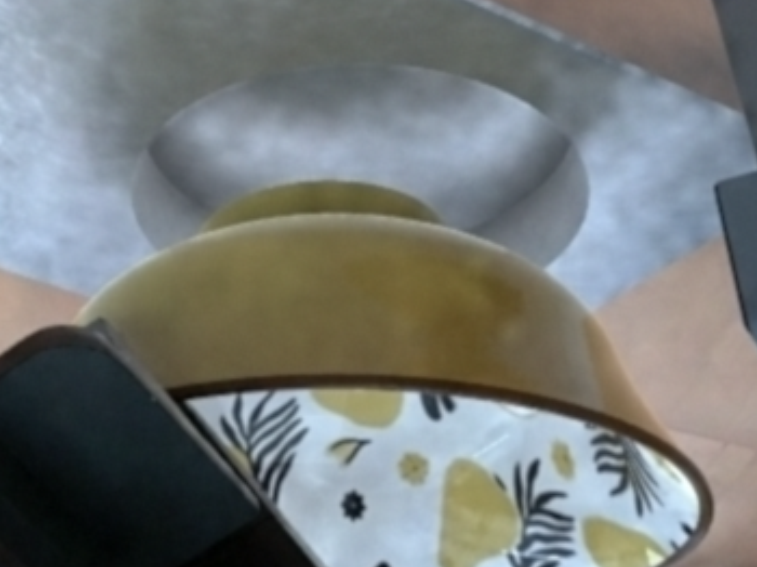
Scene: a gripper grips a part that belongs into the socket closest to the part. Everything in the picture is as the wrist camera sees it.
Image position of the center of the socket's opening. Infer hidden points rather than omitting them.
[354, 209]
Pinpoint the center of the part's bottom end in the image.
[322, 248]
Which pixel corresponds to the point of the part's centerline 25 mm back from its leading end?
[327, 365]
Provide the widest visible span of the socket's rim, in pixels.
459
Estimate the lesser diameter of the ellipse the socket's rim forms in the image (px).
256
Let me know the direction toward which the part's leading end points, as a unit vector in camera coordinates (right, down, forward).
[0.04, -0.81, 0.59]
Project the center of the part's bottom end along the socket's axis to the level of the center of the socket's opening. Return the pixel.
[322, 229]
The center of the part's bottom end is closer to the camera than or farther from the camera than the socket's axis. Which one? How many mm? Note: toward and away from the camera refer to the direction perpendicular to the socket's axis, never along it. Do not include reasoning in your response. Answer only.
7.3 mm farther
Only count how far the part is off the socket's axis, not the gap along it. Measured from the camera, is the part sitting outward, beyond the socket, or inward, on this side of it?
Outward
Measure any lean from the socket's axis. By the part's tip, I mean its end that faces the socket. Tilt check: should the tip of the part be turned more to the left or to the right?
right
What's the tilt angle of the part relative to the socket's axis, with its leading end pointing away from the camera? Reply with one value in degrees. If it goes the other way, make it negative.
-1.8
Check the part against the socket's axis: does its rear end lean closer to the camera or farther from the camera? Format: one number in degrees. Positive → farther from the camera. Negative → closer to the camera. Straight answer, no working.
1.8
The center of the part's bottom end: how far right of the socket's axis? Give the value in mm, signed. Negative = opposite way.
-6.2
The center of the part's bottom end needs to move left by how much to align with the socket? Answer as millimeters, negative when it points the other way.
-6.2
